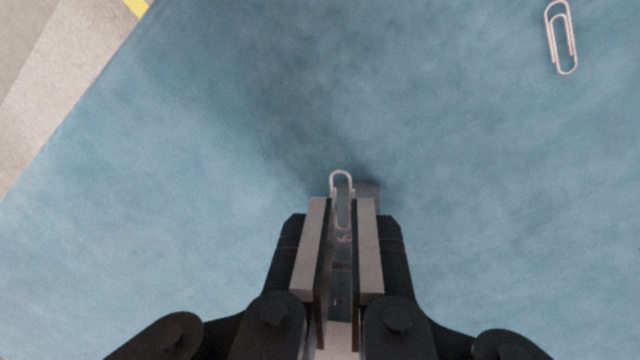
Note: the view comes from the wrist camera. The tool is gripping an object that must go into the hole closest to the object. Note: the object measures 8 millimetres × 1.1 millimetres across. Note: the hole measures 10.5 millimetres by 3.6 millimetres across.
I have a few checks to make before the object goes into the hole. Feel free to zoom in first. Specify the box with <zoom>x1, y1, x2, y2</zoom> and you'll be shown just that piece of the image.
<zoom>290, 170, 430, 310</zoom>
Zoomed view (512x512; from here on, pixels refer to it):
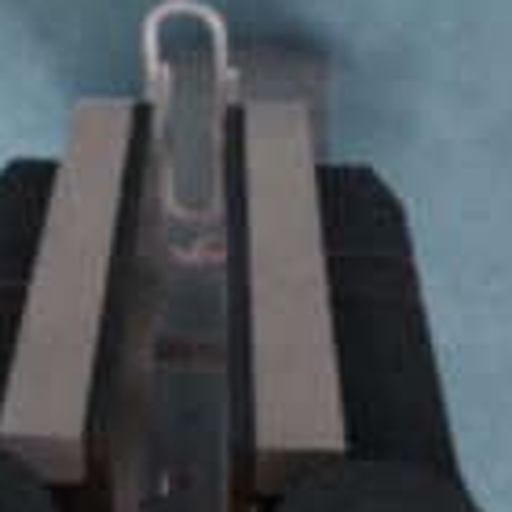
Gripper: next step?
Turn the object 4 degrees counterclockwise, as seen from its back end. Then push it straight in.
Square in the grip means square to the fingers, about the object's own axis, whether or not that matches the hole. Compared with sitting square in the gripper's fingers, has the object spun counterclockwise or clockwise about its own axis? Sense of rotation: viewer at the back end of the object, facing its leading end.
clockwise
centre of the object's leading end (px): (193, 263)
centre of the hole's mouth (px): (196, 352)
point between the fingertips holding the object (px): (188, 238)
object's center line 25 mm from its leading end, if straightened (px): (184, 29)
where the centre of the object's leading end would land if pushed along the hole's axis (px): (196, 347)
